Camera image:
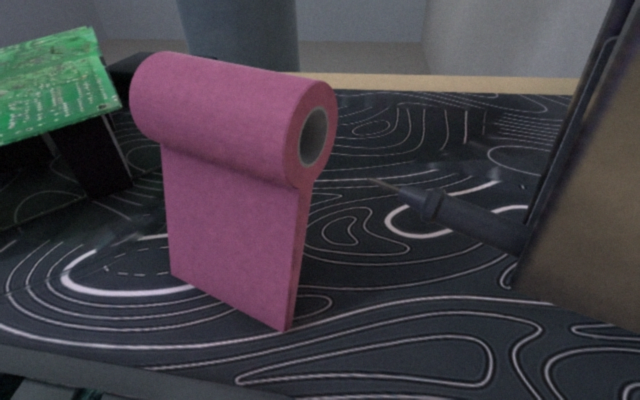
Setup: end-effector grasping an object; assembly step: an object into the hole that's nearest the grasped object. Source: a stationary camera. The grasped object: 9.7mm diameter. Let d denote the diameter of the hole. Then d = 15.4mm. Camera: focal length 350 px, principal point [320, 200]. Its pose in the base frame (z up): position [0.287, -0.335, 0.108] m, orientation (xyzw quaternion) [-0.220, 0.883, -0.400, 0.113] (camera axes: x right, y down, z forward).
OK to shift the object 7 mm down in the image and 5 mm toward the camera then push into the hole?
Not yet. That move goes the wrong way. Swing the object's back end 6° up in the image and 4° toward the camera, pivoting on its leading end. Move the object 7 mm up in the image and 5 mm toward the camera. Then guide it straight in.
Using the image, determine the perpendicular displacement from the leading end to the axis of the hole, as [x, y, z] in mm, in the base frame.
[0.0, -0.4, 8.2]
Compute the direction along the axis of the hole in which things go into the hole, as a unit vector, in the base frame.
[1.00, 0.00, 0.00]
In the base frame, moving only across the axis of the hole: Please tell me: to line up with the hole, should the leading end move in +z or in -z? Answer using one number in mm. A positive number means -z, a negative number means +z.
-8
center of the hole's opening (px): [314, 137]
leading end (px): [366, 177]
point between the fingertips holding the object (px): [575, 273]
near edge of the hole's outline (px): [301, 133]
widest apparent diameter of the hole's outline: 56 px
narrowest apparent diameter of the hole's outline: 24 px
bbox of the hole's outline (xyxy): [299, 109, 326, 164]
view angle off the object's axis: 78°
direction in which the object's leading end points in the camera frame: [-0.87, -0.39, 0.30]
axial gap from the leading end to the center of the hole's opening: 16 mm
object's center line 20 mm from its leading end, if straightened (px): [439, 199]
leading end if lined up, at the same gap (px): [368, 151]
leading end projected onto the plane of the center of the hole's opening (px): [314, 162]
